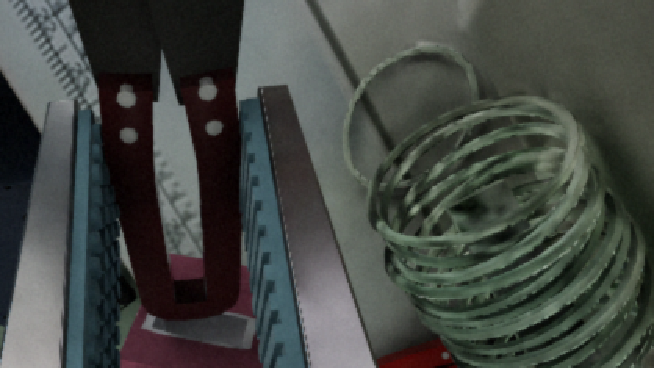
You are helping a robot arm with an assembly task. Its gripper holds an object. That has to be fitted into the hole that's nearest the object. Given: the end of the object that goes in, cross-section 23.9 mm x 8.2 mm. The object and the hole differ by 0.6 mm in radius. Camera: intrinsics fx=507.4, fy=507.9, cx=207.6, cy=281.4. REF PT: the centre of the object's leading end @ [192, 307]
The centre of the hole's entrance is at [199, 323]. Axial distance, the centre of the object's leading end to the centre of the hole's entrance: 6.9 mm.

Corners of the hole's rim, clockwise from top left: [161, 302], [248, 318], [241, 346], [150, 328]
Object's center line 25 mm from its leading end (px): [185, 248]
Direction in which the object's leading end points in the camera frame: [0.03, 0.57, 0.82]
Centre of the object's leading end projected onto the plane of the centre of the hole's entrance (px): [194, 323]
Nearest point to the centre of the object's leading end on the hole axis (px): [198, 308]
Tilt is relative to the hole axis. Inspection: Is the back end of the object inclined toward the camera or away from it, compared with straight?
The back end is inclined 6° toward the camera.
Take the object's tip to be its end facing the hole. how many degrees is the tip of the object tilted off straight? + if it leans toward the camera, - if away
-6°
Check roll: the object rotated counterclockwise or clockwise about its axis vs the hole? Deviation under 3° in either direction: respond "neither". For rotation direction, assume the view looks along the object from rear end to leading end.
Counterclockwise
